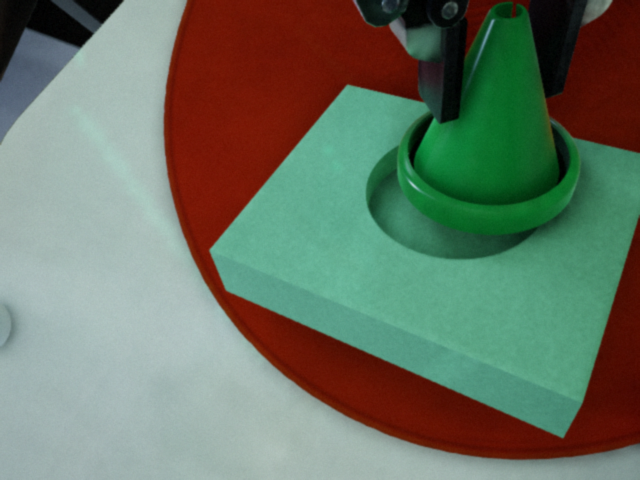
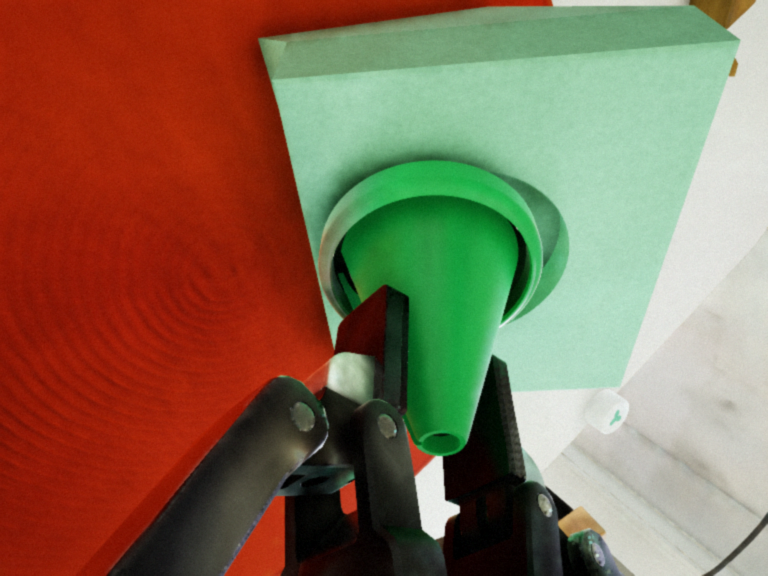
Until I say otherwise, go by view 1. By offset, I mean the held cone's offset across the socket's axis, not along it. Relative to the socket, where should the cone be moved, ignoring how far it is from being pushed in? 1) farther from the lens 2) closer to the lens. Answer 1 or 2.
2
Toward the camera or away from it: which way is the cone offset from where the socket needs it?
Away
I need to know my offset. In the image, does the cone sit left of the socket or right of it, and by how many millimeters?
Right of it, 10.8 mm
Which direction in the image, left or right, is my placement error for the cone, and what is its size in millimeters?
Right, 10.8 mm
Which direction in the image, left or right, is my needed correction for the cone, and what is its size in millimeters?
Left, 10.8 mm
